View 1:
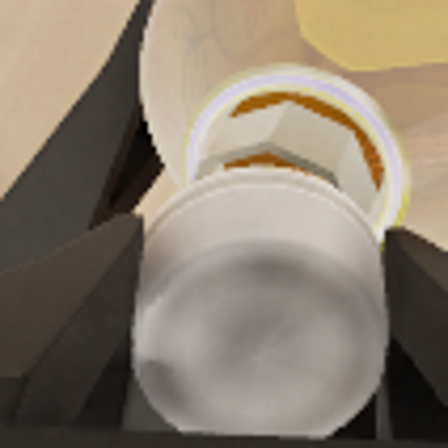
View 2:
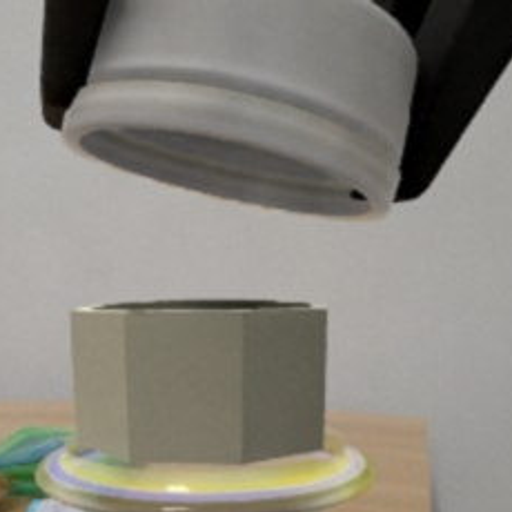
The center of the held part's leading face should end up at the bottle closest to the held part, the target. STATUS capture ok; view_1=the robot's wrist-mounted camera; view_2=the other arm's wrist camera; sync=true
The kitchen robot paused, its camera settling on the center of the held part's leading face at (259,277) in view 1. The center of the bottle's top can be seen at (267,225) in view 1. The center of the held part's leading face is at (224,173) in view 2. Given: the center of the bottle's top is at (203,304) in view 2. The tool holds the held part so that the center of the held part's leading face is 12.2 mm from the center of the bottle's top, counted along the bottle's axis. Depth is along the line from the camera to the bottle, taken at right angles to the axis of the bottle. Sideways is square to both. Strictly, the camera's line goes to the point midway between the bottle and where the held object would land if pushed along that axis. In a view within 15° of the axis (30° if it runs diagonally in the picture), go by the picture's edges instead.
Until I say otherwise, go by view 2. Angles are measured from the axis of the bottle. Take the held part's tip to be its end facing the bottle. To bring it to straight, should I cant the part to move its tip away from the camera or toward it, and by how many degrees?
Tip away from the camera, 4.6°
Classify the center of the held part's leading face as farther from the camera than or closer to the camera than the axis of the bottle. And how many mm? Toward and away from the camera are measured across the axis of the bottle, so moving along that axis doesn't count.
farther, 0.3 mm
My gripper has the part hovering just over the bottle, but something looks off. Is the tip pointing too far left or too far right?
Too far left.
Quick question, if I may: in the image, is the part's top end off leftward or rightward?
It is off 14.0° rightward.
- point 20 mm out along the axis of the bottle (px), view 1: (224,307)
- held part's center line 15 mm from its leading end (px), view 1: (260,347)
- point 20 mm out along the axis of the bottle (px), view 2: (199,92)
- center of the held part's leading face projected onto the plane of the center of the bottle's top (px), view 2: (226,303)
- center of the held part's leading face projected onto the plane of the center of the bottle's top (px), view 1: (283,229)
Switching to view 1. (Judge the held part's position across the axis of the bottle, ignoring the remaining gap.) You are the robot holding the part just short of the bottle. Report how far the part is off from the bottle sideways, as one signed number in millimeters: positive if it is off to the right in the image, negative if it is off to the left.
+2.1 mm
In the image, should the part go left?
Yes
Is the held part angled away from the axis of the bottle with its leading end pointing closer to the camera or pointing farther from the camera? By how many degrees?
farther, 6.6 degrees
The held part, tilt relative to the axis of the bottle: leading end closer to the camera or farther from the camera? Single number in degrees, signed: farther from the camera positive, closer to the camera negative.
6.6
